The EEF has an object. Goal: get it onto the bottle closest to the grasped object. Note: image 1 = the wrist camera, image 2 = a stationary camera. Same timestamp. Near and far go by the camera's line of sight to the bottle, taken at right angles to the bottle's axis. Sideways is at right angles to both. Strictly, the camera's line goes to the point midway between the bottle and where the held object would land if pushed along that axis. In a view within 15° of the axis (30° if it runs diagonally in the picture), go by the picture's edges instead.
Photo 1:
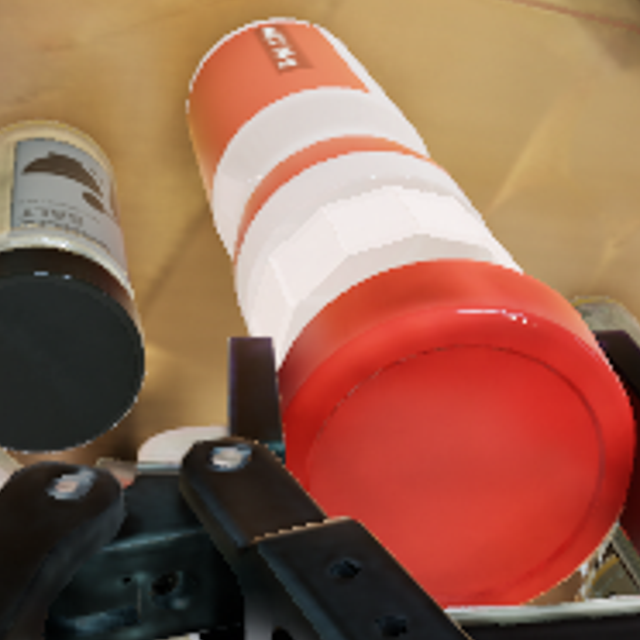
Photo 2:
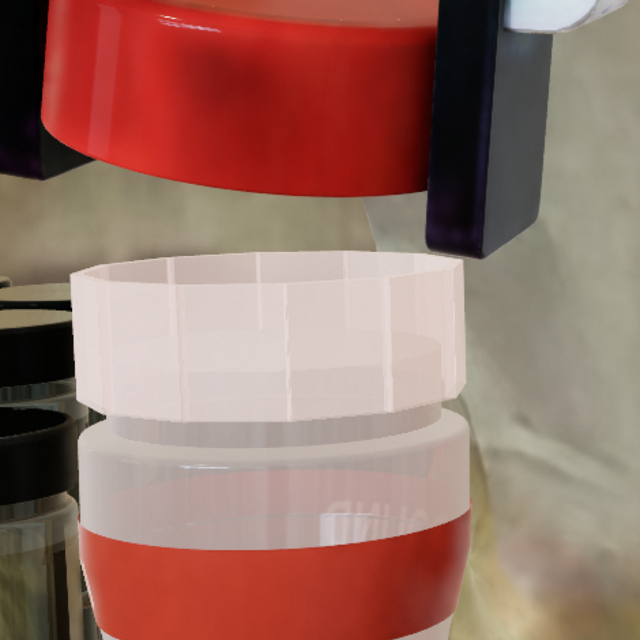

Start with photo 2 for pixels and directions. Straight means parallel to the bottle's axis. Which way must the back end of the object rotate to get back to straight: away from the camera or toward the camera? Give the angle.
Away from the camera, 13°

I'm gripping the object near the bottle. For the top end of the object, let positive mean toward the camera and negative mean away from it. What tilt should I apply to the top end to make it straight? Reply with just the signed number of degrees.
-13

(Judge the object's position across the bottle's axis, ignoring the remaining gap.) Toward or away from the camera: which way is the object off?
Away from the camera

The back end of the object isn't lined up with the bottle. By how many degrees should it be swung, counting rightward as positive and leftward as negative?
-7°
